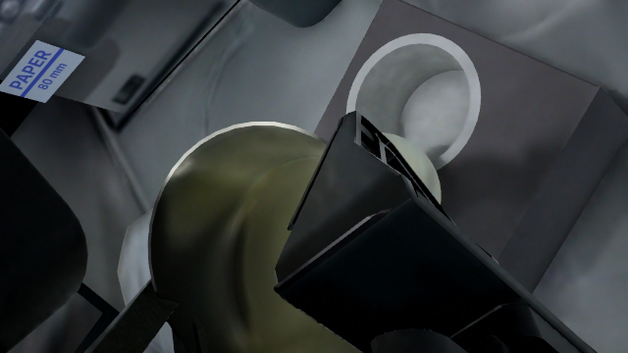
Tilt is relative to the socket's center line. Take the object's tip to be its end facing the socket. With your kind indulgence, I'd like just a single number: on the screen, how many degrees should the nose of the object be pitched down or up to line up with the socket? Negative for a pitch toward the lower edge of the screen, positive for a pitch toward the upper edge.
-10°
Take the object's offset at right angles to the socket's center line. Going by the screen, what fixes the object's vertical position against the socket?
Bring it higher
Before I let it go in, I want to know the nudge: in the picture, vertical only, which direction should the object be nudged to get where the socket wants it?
Up
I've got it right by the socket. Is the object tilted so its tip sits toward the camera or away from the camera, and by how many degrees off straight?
Tip away from the camera, 19°
